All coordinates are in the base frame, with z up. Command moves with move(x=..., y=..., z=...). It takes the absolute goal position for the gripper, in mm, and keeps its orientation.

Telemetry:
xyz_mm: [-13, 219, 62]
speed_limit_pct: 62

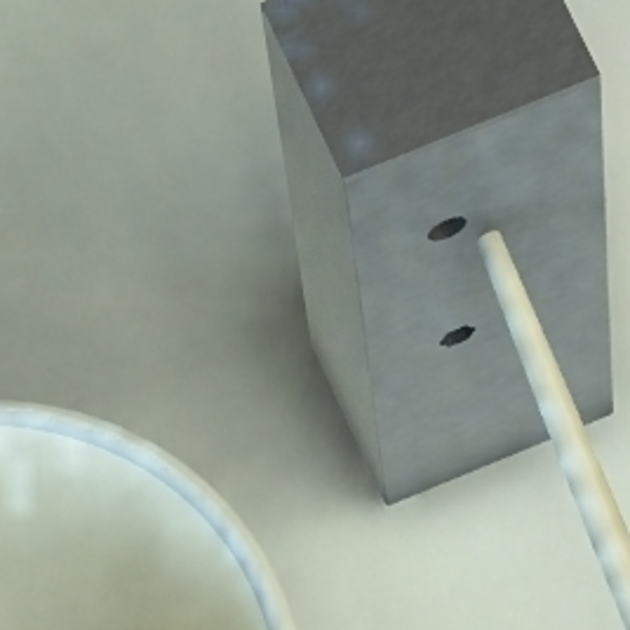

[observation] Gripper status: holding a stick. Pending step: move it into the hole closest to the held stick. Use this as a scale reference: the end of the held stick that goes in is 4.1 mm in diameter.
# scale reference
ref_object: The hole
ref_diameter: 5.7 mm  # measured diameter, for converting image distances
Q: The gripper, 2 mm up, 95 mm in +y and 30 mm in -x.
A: move(x=-43, y=314, z=64)

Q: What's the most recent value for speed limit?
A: 62%
